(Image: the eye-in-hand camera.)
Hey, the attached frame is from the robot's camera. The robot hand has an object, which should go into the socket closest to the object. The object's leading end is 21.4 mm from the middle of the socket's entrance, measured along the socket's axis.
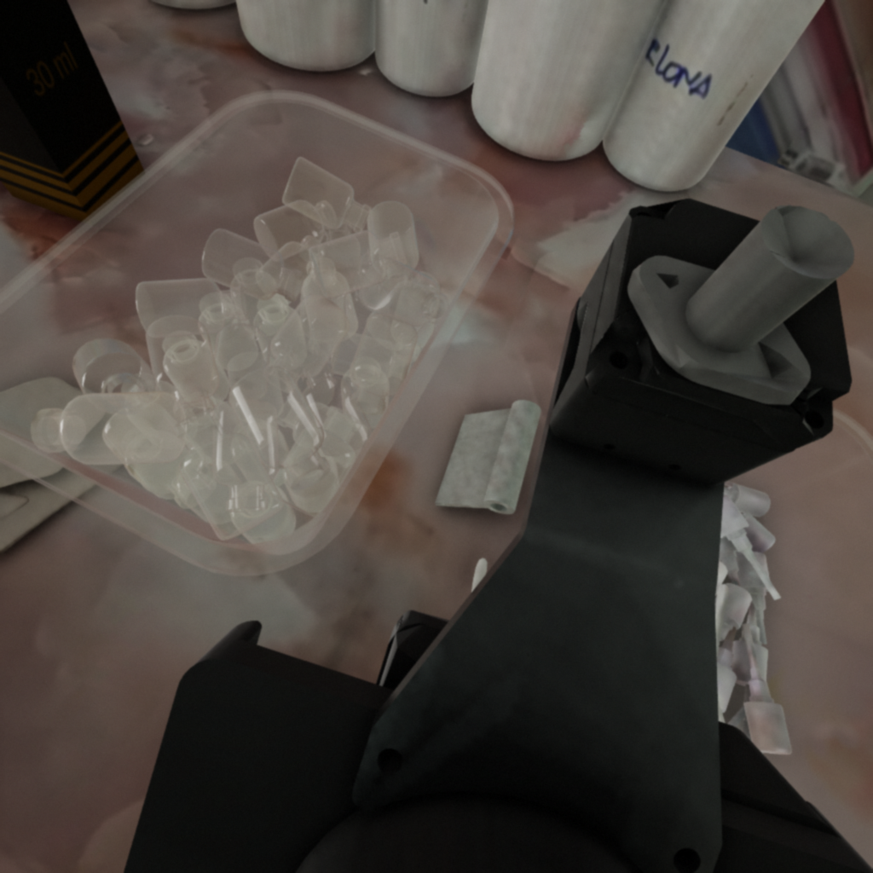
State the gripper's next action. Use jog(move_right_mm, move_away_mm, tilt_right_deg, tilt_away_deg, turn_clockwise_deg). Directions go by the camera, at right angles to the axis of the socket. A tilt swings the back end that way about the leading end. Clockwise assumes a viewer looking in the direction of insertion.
jog(0.3, 0.1, -2, -1, 0)
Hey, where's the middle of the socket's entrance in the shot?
[498, 507]
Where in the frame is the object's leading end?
[483, 558]
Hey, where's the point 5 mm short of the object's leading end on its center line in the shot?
[480, 571]
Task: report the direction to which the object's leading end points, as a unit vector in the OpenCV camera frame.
[0.28, -0.86, 0.42]
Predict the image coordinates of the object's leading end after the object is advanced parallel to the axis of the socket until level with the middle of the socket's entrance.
[498, 507]
